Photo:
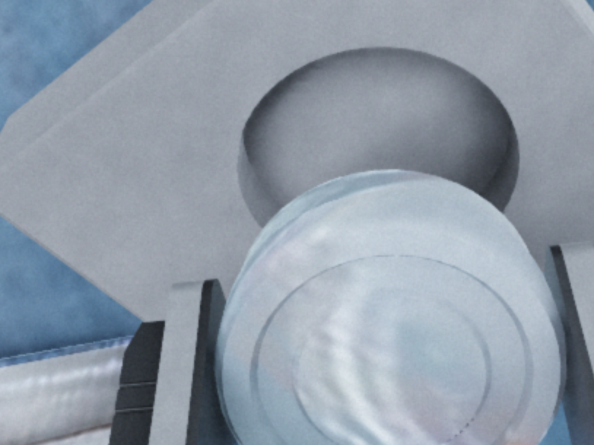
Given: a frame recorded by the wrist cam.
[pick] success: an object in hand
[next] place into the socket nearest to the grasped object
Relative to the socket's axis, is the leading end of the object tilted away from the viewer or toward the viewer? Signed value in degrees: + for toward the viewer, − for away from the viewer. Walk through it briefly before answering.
Leading end at x=388, y=303
20 mm back along its center line: x=391, y=373
If it were straight, that would be at x=393, y=398
The difference has a component of 21.6 px toward the viewer
At about 4.47 px/mm, that's 21.6 / 4.47 = 4.8 mm
Its tail end leans asin(4.8 / 20) = 14° that way, so its leading end points away from the viewer
Final answer: -14
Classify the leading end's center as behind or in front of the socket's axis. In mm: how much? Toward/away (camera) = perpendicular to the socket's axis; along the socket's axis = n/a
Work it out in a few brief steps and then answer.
Leading end at x=388, y=303, socket at x=378, y=170
Gap along the axis ≈ 37.2 mm
Pushed straight in, it lands at x=380, y=172
Its miss has a component of 1.9 px away from the viewer
Scale that way ≈ 3.95 px/mm
Offset = 1.9 / 3.95 = 0.5 mm
Final answer: 0.5 mm behind
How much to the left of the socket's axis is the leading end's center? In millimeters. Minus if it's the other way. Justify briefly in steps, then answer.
Leading end at x=388, y=303, socket at x=378, y=170
Gap along the axis ≈ 37.2 mm
Pushed straight in, it lands at x=380, y=172
Its miss has a component of 1.5 px to the right
Scale that way ≈ 4.93 px/mm
Offset = 1.5 / 4.93 = 0.3 mm
Final answer: -0.3
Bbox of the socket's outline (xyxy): [236, 46, 518, 275]
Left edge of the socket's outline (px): x=237, y=178
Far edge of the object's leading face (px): x=395, y=426
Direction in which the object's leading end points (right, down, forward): [-0.03, -0.33, 0.94]
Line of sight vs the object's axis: 31°
